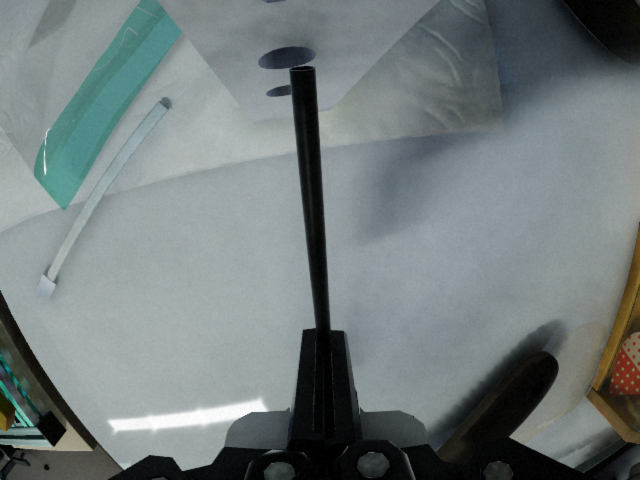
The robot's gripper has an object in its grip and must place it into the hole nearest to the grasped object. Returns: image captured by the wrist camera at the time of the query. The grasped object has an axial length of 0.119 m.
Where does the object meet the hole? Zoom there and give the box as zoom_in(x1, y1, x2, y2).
zoom_in(160, 0, 440, 280)
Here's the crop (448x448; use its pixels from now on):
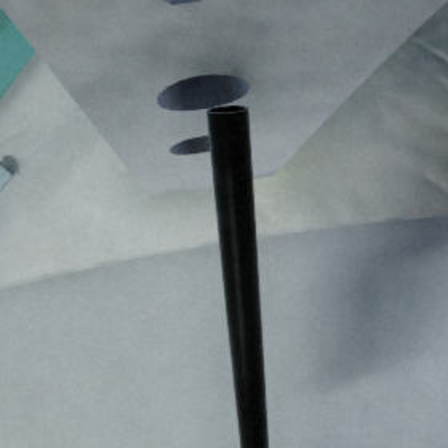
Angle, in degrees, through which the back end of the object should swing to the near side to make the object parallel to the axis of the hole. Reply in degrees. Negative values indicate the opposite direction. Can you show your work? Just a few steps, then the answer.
If it were straight, the object would be seen about 74° from end-on
It's seen about 98° from end-on
Its back end leans 98 - 74 = 24° to the far side, so its leading end points to the near side
So: +24
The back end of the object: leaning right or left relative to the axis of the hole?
left
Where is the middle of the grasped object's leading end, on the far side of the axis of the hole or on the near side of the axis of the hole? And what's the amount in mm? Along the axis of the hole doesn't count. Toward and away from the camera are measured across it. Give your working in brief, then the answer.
Leading end at (227, 108), hole at (203, 93)
Gap along the axis ≈ 1.7 mm
Pushed straight in, it lands at (224, 91)
Its miss has a component of 1.1 px to the far side
Scale that way ≈ 3.49 px/mm
Offset = 1.1 / 3.49 = 0.3 mm
So: 0.3 mm to the far side
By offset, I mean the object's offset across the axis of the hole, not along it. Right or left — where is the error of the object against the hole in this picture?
Right
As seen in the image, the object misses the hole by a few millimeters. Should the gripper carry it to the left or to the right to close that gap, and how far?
To the left, 1.8 mm
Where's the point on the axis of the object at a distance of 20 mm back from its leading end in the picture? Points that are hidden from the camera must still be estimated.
(243, 308)
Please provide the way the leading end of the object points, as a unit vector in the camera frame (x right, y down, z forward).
[-0.06, -0.78, -0.63]
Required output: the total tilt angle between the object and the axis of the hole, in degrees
25
